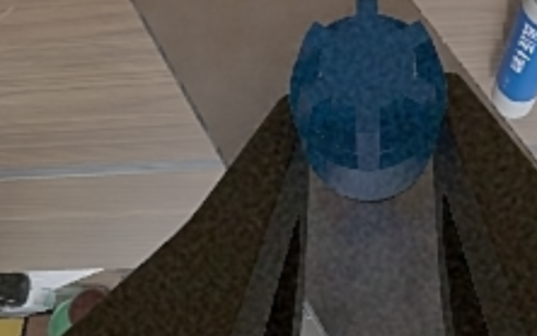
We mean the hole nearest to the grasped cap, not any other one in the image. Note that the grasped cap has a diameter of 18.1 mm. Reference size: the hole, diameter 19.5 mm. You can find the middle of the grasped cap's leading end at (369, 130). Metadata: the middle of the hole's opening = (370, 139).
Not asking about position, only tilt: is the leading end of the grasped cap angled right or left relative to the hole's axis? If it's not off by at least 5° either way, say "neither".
neither
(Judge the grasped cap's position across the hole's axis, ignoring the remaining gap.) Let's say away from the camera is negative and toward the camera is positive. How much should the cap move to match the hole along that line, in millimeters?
-6 mm
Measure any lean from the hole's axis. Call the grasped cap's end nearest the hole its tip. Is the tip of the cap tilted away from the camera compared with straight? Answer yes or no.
yes
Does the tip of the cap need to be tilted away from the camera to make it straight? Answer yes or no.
no
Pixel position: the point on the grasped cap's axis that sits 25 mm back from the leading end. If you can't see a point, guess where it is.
(367, 72)
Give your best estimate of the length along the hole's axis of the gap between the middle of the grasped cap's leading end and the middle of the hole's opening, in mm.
24 mm
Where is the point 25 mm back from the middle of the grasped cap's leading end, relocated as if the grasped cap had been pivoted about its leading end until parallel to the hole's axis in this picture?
(369, 60)
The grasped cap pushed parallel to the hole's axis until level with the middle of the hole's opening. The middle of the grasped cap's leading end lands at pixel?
(369, 178)
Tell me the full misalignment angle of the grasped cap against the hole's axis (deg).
3°
